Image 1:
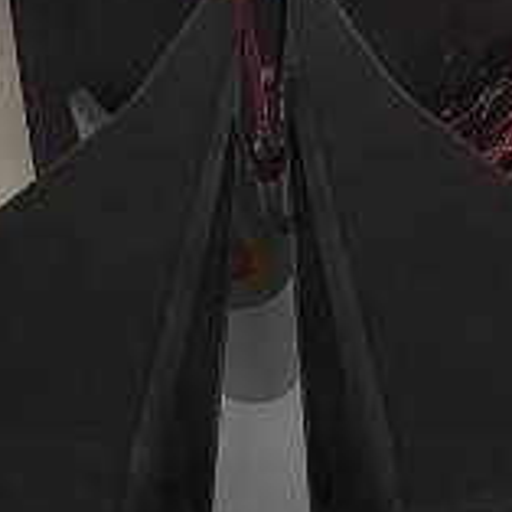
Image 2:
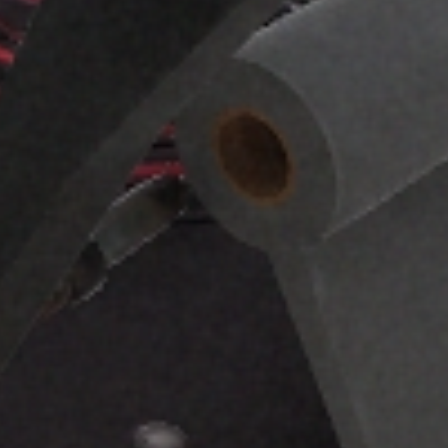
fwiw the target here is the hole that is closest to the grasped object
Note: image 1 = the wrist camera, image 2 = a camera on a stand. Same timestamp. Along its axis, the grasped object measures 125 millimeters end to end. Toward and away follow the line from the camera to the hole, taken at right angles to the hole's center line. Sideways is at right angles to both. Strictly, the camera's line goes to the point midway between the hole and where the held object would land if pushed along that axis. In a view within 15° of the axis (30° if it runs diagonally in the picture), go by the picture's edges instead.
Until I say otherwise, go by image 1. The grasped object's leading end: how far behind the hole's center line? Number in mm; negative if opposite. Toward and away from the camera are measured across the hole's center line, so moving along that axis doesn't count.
7
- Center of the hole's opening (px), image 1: [234, 259]
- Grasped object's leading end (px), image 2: [178, 188]

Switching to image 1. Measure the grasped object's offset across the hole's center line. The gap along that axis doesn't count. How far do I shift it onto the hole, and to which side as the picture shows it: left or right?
7 mm to the left

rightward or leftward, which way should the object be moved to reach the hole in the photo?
leftward
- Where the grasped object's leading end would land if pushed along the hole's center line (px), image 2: [181, 186]
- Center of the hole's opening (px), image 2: [253, 156]

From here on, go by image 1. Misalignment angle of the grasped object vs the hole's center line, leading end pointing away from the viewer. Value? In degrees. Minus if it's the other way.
-5
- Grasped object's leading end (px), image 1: [276, 214]
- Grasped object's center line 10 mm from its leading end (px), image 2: [93, 247]
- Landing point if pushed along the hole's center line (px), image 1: [276, 216]
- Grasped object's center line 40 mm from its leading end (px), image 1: [252, 17]
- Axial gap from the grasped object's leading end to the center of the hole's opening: 0 mm
